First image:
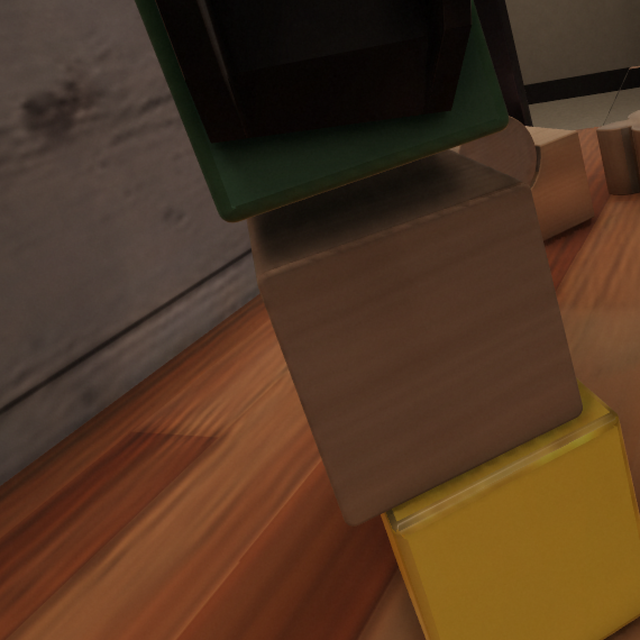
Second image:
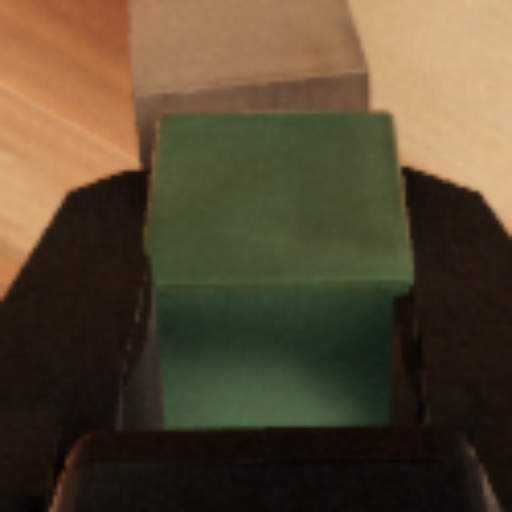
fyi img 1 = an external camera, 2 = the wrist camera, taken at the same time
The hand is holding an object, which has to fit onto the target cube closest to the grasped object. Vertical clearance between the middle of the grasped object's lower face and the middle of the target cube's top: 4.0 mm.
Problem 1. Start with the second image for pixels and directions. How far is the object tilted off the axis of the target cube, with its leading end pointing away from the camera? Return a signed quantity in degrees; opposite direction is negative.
-1
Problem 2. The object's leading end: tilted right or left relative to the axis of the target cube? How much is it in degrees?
7 degrees right
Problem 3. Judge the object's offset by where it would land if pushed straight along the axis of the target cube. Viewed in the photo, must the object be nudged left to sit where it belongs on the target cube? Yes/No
Yes
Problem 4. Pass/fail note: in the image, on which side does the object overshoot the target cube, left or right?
Right
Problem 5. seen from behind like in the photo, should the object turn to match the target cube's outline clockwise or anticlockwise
anticlockwise
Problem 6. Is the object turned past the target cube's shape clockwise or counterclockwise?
clockwise
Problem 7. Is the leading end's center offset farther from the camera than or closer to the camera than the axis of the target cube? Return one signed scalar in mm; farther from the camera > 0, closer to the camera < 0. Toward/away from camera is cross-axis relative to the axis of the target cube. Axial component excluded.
+1
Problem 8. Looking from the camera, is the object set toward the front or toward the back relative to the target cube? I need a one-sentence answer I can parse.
It is set toward the back.
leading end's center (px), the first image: (360, 167)
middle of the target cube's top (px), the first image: (370, 195)
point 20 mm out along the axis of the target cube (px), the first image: (320, 27)
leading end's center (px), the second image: (277, 196)
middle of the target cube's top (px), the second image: (258, 174)
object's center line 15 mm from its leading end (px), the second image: (277, 286)
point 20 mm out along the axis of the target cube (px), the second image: (277, 288)
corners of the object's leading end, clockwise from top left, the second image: (157, 107), (395, 105), (387, 279), (168, 280)
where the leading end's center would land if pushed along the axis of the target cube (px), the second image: (273, 175)
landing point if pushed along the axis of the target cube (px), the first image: (370, 199)
